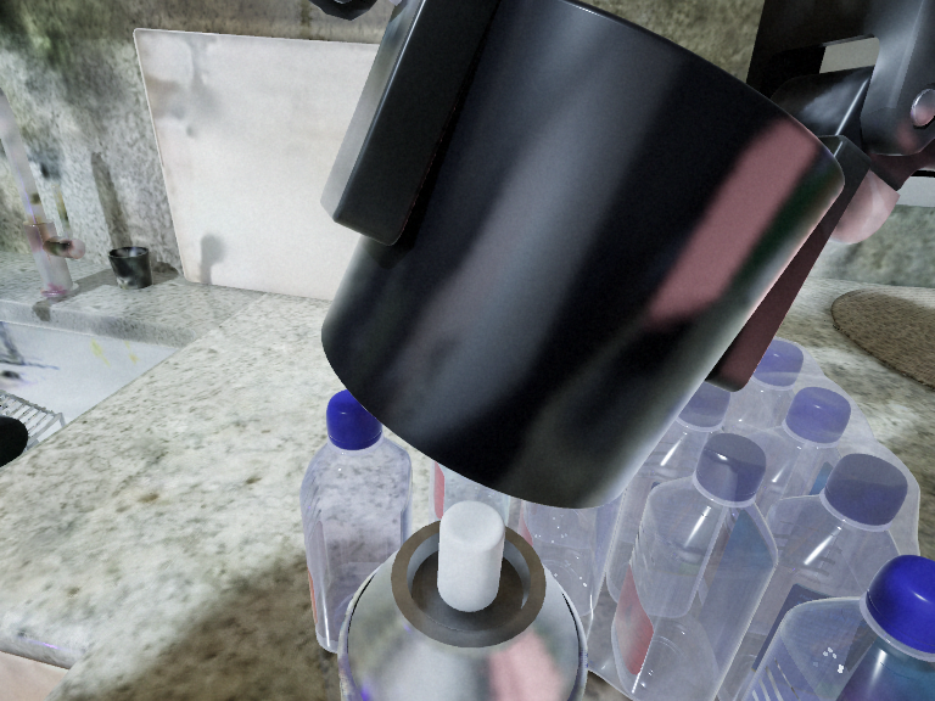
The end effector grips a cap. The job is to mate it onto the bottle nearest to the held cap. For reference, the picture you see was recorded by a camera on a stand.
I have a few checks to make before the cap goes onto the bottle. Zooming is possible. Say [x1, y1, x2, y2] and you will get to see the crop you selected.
[200, 130, 700, 630]
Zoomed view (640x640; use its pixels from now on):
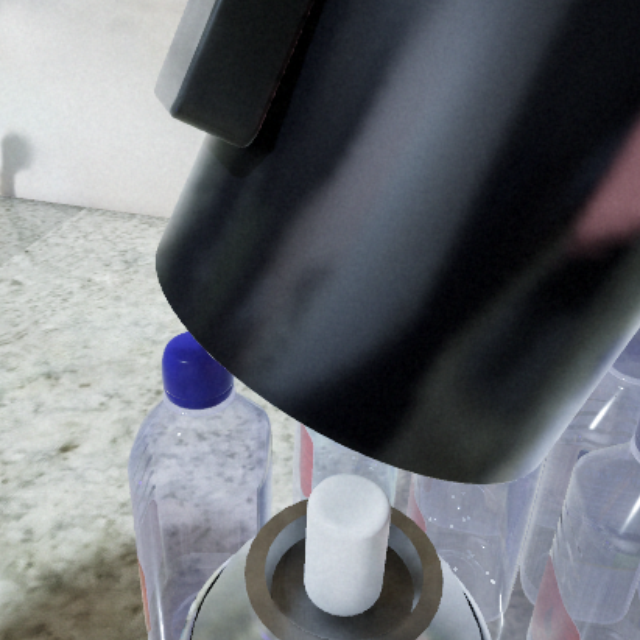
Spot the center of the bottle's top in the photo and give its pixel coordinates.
(349,500)
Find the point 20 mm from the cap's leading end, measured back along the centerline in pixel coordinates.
(439,187)
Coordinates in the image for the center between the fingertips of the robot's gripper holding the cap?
(417,244)
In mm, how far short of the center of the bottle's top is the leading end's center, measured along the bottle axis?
28 mm
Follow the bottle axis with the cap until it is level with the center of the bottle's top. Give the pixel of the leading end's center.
(345,499)
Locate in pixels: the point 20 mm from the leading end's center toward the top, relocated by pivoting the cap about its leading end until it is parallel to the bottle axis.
(370,174)
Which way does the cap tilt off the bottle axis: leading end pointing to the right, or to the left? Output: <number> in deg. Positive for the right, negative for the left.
-23
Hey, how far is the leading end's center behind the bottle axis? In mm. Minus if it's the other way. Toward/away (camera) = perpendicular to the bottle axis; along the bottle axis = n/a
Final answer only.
0
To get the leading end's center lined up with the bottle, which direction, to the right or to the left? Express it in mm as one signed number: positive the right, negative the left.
1
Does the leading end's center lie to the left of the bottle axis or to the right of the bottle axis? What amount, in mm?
1 mm left
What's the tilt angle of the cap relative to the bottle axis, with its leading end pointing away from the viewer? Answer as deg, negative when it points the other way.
-8
